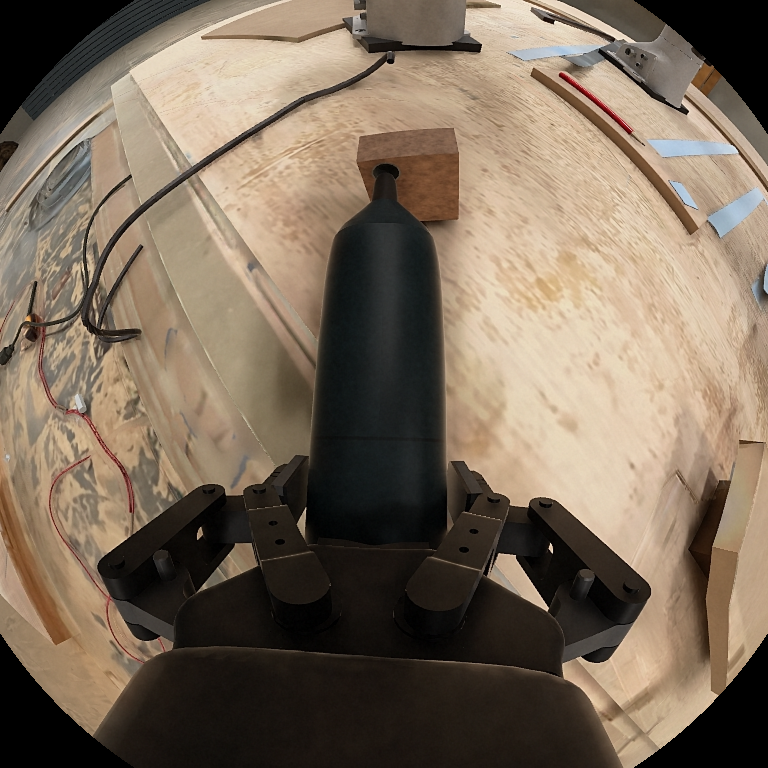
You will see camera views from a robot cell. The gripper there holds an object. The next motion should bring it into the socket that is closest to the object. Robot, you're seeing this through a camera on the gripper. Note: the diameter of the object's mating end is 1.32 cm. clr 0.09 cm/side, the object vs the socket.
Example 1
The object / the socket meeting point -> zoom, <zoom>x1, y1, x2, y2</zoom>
<zoom>330, 130, 460, 260</zoom>
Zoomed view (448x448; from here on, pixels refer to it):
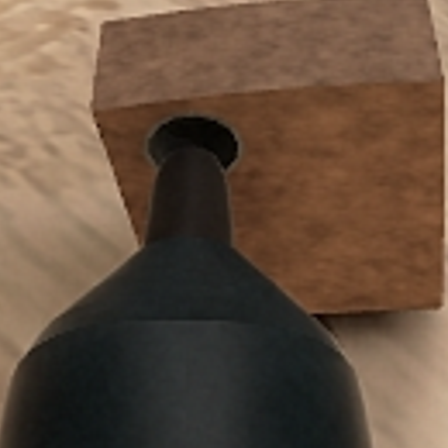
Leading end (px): (191, 168)
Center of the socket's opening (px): (193, 148)
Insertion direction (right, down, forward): [0.03, -0.98, 0.17]
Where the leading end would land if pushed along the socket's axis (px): (191, 155)
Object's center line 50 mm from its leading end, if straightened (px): (183, 401)

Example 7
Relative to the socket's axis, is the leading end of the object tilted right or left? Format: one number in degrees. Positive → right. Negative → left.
0

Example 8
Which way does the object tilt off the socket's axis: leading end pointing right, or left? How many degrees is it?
0 degrees

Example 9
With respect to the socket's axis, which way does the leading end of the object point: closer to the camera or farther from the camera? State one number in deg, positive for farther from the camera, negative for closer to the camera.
4

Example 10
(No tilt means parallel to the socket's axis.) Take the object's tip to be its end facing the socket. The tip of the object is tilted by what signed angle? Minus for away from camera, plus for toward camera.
-4°
